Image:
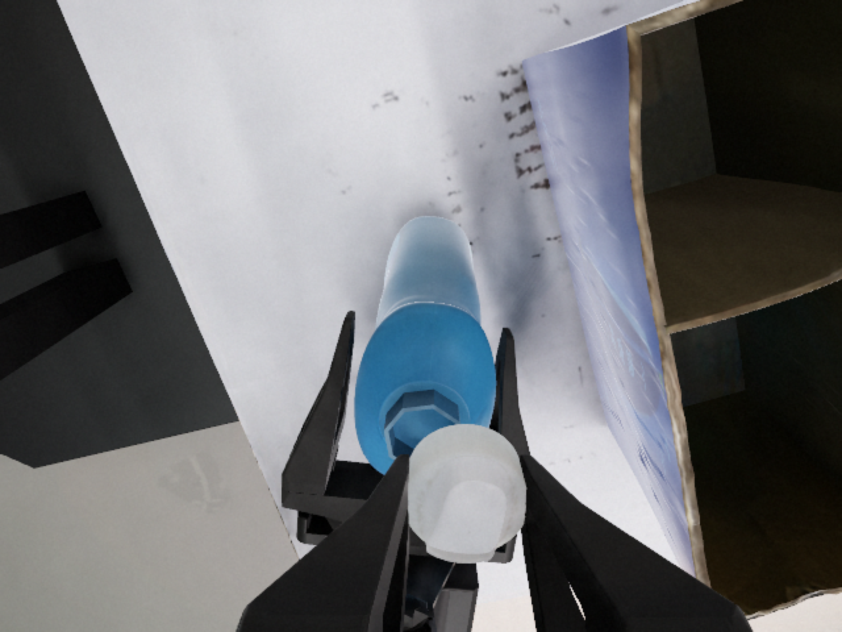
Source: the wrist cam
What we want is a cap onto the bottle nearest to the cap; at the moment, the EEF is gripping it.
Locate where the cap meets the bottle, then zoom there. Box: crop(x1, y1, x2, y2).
crop(320, 270, 630, 580)
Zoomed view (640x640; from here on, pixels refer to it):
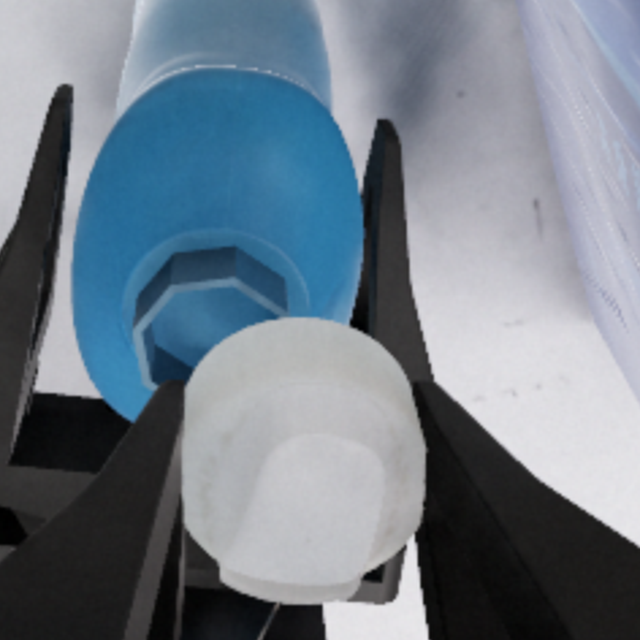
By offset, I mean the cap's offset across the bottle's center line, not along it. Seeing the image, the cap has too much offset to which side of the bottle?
The right
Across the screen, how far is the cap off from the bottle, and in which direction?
12.0 mm to the right
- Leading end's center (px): (297, 417)
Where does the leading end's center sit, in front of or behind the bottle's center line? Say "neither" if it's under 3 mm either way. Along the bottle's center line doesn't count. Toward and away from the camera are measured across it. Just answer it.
In front
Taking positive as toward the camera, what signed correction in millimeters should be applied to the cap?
-6.5 mm
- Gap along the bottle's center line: 26.8 mm
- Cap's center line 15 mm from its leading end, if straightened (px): (303, 491)
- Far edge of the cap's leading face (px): (298, 510)
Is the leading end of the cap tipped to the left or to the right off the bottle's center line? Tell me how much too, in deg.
0°
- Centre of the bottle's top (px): (214, 349)
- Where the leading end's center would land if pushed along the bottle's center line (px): (289, 312)
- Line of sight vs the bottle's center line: 33°
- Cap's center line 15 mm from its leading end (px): (303, 493)
